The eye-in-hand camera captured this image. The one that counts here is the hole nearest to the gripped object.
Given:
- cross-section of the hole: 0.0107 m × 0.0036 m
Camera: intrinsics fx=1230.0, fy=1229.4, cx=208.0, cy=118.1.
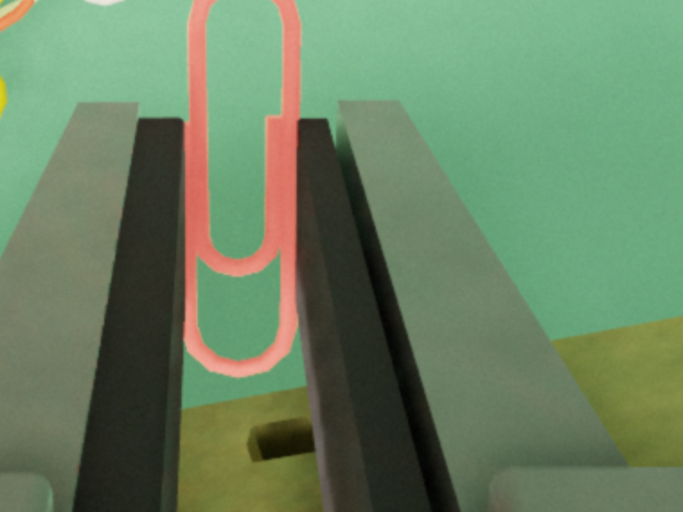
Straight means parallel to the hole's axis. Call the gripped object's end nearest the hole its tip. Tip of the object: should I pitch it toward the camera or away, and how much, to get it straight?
Away, 15°
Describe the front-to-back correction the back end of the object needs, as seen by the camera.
Leaning toward the camera
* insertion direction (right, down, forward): [0.26, 0.85, 0.45]
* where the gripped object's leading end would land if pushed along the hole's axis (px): (260, 443)
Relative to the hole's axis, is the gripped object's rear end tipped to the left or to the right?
right
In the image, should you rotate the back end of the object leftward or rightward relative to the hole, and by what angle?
Leftward, 16°
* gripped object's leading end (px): (238, 377)
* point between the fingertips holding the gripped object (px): (238, 199)
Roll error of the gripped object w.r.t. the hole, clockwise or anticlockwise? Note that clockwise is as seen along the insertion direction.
anticlockwise
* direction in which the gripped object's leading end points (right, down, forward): [0.01, 0.98, 0.20]
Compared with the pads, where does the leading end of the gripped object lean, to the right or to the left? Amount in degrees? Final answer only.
0°
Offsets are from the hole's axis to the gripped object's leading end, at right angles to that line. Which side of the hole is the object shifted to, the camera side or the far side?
The far side, 0.8 mm.
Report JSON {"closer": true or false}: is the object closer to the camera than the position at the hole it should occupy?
{"closer": false}
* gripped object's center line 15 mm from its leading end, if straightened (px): (178, 196)
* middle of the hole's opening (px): (320, 431)
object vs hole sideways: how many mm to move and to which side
4.3 mm, right
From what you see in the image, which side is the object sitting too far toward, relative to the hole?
The left
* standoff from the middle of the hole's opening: 0.0061 m
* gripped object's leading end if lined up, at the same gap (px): (301, 365)
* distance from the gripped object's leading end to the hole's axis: 0.0043 m
